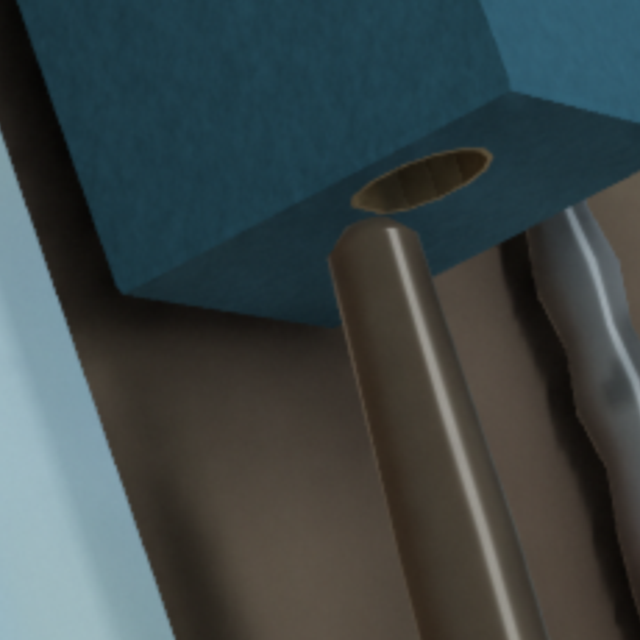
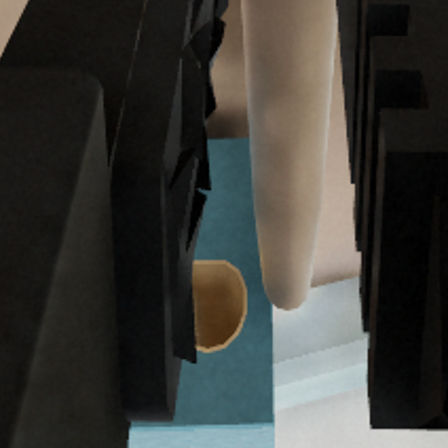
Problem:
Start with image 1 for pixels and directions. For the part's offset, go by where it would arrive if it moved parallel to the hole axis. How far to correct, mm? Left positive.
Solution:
-4 mm
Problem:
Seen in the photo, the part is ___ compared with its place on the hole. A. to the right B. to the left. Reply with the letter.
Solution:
B
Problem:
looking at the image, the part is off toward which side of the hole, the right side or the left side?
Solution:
the left side
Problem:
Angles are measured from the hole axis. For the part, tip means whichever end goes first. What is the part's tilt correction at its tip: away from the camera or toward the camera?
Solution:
The tip needs 2° away from the camera.
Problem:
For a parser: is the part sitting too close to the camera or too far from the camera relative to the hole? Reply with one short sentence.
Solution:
It is too close to the camera.
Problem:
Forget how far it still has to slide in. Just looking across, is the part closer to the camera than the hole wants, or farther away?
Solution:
closer
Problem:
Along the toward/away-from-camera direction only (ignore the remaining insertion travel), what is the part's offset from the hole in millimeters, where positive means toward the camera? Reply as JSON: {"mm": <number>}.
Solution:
{"mm": 9}
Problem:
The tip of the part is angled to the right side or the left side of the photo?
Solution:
It is angled to the right side.
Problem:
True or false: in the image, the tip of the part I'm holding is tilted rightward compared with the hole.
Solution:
True
